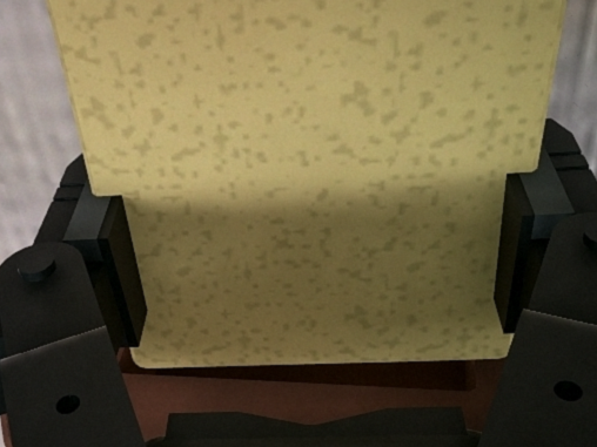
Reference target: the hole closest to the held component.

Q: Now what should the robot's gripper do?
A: Swing the held component's rear end 5° to the near side, pivoting on its leading end. Turn it 6° clockwise, as seen from its rear end. Shift the held component 4 mm left and 3 mm to the far side. Then push it straight in.

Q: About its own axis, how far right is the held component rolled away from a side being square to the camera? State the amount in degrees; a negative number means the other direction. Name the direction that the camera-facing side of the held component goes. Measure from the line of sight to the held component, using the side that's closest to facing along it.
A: -2

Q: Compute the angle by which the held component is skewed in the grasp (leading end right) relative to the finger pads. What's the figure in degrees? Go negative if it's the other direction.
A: 0

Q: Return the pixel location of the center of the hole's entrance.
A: x=296, y=323

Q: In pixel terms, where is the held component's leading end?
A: x=316, y=314

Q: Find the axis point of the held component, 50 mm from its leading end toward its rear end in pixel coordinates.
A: x=300, y=53

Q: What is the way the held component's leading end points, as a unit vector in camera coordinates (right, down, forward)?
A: [0.11, 0.81, 0.57]

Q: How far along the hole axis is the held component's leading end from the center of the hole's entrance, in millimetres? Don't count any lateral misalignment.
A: 5 mm

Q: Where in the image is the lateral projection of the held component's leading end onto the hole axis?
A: x=294, y=305

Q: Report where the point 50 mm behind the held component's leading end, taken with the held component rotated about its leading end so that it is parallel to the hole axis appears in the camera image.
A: x=296, y=65

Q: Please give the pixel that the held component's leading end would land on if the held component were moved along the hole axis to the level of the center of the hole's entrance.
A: x=317, y=332
